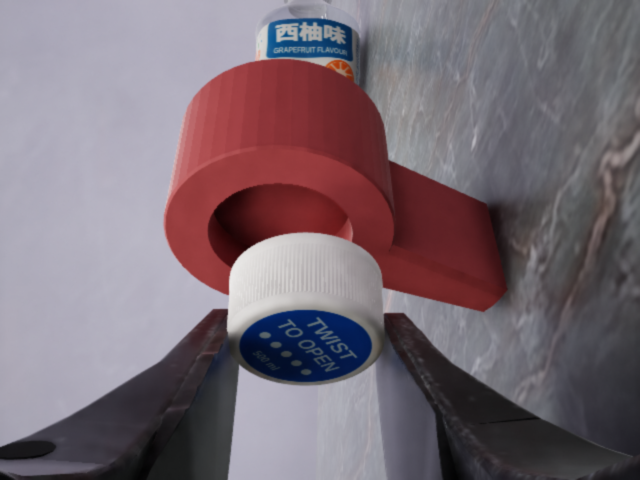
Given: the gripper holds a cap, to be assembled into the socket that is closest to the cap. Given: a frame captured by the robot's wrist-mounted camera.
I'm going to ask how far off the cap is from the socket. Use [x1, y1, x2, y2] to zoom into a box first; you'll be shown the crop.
[140, 70, 500, 430]
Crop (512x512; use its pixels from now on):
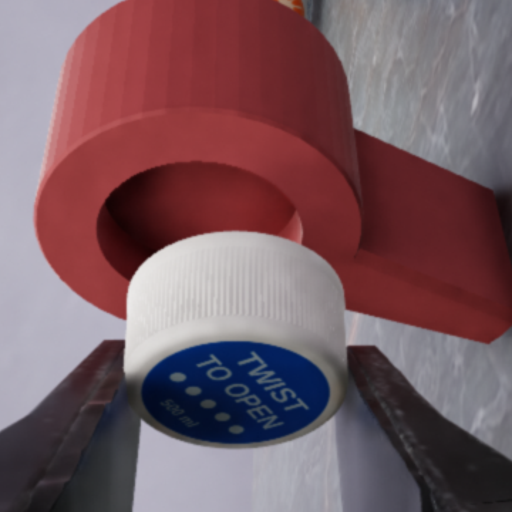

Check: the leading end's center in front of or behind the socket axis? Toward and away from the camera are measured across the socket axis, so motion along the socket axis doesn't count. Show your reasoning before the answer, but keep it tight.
Leading end at (236, 302), socket at (199, 236)
Gap along the axis ≈ 15.4 mm
Pushed straight in, it lands at (236, 223)
Its miss has a component of 13.6 px toward the viewer
Scale that way ≈ 4.44 px/mm
Offset = 13.6 / 4.44 = 3.1 mm
Answer: In front

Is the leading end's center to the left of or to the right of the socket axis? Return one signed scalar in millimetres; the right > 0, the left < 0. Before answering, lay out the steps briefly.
Leading end at (236, 302), socket at (199, 236)
Gap along the axis ≈ 15.4 mm
Pushed straight in, it lands at (236, 223)
Its miss has a component of 36.6 px to the right
Scale that way ≈ 6.51 px/mm
Offset = 36.6 / 6.51 = 5.6 mm
Answer: 5.6

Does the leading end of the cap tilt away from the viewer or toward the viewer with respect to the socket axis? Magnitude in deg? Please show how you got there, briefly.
If it were straight, the cap would be seen about 51° from end-on
It's seen about 52° from end-on
Its rear end leans 52 - 51 = 1° away from the viewer, so its leading end points toward the viewer
Answer: 1° toward
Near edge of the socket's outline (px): (199, 161)
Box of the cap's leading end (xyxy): [127, 230, 343, 363]
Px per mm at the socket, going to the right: 6.5
